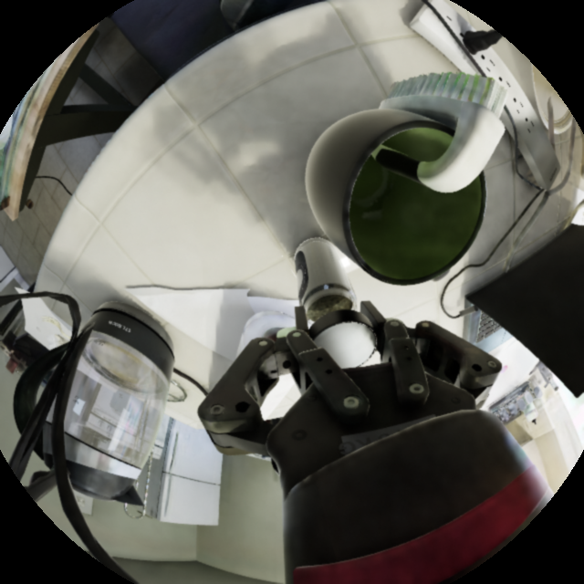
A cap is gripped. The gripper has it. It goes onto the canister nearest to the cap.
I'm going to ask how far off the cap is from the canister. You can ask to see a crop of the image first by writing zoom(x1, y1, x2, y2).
zoom(290, 280, 400, 390)
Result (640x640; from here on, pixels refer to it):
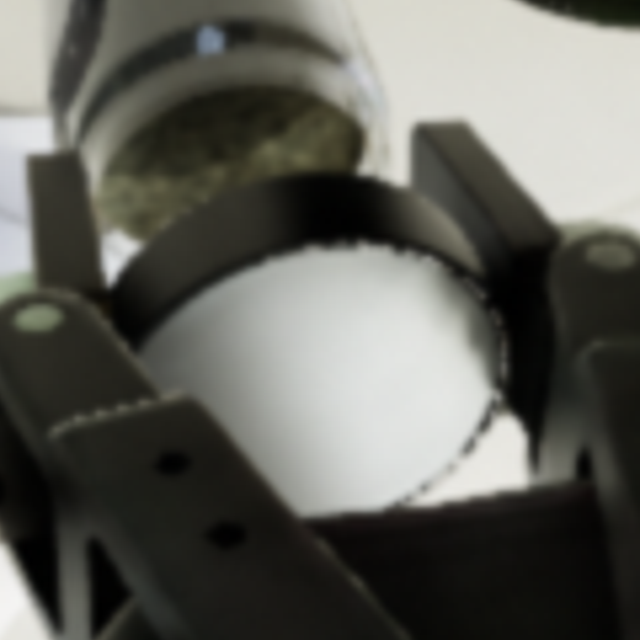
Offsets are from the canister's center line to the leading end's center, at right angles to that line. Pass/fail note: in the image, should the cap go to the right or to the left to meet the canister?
To the left
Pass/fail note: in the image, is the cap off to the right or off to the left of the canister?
Off to the right
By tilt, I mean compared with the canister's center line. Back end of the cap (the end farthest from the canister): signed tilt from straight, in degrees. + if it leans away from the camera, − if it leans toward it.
-9°
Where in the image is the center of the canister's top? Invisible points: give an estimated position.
(230, 168)
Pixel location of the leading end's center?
(289, 337)
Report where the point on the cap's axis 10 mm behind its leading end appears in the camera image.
(308, 397)
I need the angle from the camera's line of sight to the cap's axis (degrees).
43
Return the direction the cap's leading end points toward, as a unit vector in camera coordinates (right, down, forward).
[-0.04, -0.48, 0.87]
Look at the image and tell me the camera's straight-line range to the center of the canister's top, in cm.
17.0 cm
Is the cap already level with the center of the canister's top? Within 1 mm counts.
No
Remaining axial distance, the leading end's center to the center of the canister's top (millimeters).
28.4 mm
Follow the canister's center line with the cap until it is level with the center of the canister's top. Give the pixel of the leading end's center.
(245, 166)
